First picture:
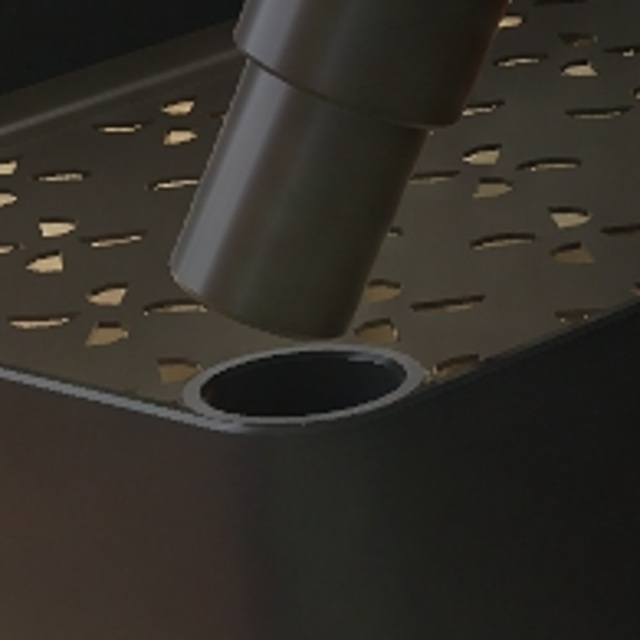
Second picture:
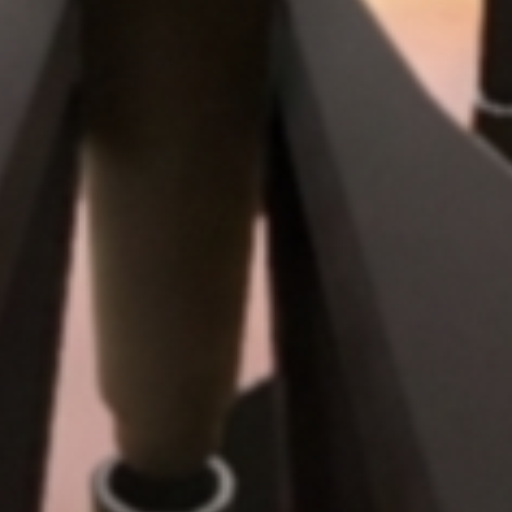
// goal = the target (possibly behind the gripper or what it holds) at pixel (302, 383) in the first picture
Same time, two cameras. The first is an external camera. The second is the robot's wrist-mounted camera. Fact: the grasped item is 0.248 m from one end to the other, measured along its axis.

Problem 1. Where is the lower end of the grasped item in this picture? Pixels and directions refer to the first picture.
[256, 302]

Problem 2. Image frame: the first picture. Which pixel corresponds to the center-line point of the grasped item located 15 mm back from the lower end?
[334, 107]

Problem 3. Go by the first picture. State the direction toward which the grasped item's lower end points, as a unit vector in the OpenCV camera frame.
[-0.32, 0.86, 0.39]

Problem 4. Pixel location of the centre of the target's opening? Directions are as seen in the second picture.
[163, 482]

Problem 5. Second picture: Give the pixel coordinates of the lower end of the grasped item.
[166, 435]

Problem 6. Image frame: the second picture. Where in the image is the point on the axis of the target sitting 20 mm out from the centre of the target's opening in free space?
[167, 366]

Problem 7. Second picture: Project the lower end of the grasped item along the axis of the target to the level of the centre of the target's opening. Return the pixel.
[165, 469]

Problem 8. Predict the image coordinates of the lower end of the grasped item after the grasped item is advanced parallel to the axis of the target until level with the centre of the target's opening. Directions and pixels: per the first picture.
[264, 386]

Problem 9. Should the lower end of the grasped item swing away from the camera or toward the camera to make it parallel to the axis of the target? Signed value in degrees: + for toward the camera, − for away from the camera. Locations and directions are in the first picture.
1

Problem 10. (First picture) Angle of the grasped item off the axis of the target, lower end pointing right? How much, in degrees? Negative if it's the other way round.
-26

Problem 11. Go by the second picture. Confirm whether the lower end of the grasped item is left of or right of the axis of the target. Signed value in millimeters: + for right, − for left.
0.2

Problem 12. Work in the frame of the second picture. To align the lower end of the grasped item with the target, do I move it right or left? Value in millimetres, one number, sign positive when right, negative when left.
-0.2
